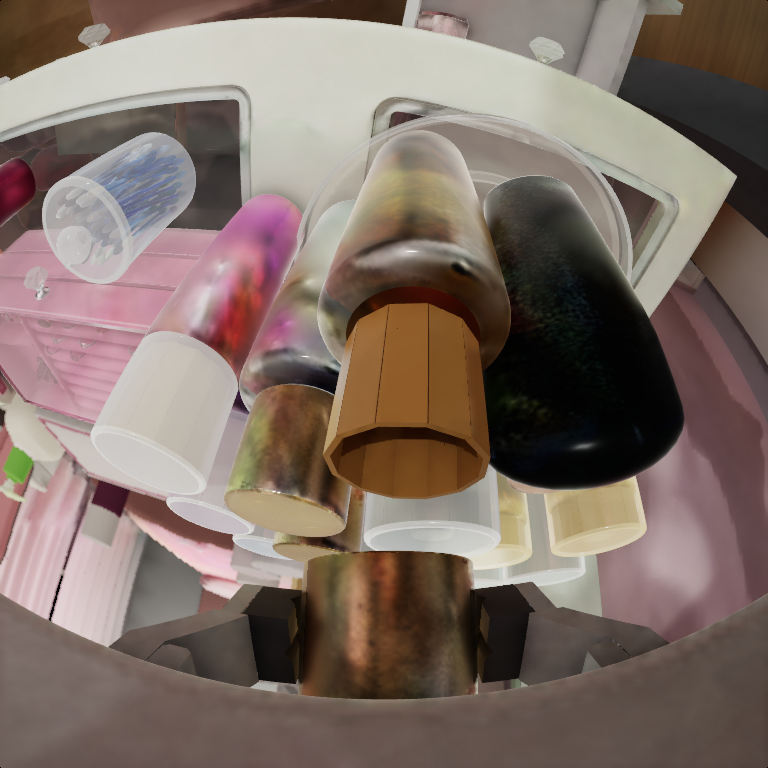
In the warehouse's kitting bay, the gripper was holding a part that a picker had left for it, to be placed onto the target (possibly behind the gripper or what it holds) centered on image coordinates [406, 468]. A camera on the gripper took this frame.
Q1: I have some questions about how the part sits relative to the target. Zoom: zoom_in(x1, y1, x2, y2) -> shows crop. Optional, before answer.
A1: zoom_in(160, 368, 560, 768)
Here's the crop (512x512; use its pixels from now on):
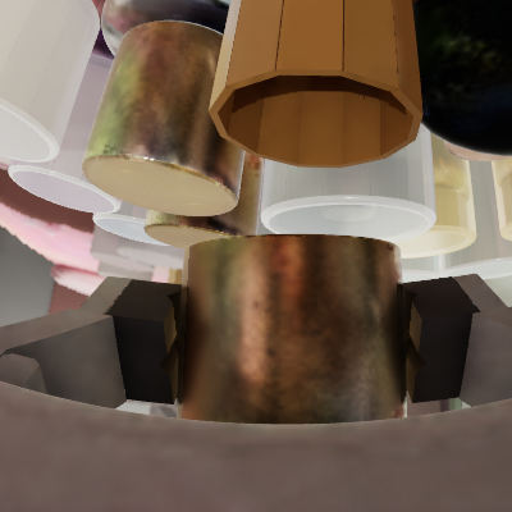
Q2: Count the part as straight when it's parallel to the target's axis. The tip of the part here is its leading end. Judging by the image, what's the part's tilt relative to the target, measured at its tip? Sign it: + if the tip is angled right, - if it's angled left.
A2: -4°
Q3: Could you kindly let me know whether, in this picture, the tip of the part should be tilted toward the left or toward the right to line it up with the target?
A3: The tip should be tilted toward the right.
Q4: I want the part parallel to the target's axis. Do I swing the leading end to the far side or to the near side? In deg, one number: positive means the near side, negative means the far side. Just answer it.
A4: -1
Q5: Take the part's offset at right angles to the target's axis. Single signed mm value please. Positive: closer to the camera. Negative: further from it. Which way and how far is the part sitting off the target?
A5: -21.9
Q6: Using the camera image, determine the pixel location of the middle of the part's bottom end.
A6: [292, 256]
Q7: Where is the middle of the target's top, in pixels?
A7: [315, 128]
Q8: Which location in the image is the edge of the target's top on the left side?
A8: [209, 121]
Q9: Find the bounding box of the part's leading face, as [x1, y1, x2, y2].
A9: [184, 233, 400, 271]
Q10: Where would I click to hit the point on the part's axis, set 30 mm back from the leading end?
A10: [292, 412]
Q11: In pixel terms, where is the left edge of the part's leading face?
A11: [186, 253]
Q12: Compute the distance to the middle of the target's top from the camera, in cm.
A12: 7.7 cm
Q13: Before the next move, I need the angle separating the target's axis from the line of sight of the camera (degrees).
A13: 63°
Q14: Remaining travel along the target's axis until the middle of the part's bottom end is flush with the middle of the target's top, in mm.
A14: 16.5 mm
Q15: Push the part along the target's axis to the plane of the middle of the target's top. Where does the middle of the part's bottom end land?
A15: [298, 176]
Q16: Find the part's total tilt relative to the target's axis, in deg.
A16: 4°
